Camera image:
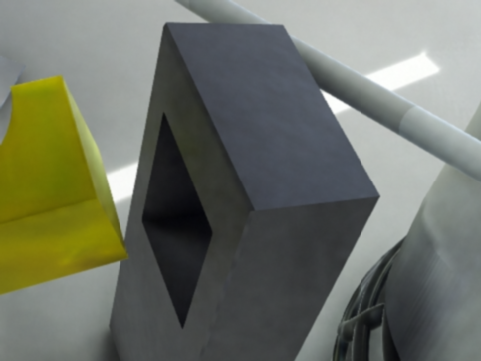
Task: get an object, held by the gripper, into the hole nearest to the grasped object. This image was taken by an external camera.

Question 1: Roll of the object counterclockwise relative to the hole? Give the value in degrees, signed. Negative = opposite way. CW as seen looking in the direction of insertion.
-11

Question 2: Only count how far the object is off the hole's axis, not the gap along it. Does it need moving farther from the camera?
No.

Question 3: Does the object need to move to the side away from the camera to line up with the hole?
No

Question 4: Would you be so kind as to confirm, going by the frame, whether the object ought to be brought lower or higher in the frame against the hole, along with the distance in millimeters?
Lower, 12.9 mm

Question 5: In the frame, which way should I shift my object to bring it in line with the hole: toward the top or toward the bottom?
bottom

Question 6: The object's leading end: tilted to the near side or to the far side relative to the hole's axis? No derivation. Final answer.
near side

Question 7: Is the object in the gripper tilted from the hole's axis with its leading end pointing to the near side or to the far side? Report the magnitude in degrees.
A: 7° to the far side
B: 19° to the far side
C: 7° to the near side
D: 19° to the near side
D

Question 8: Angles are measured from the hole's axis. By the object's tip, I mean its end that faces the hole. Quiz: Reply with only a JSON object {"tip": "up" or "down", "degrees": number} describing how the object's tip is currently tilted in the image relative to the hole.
{"tip": "up", "degrees": 10}

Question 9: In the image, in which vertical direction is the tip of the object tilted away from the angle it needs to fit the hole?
Up
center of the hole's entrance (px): (173, 224)
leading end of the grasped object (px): (98, 172)
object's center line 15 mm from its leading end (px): (27, 190)
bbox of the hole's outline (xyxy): [141, 111, 214, 330]
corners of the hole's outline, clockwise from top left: (163, 111), (214, 228), (182, 330), (141, 222)
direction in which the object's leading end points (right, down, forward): [0.94, -0.29, 0.20]
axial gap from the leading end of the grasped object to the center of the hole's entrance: 14.1 mm
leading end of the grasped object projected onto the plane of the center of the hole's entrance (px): (162, 167)
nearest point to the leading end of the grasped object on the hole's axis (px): (110, 232)
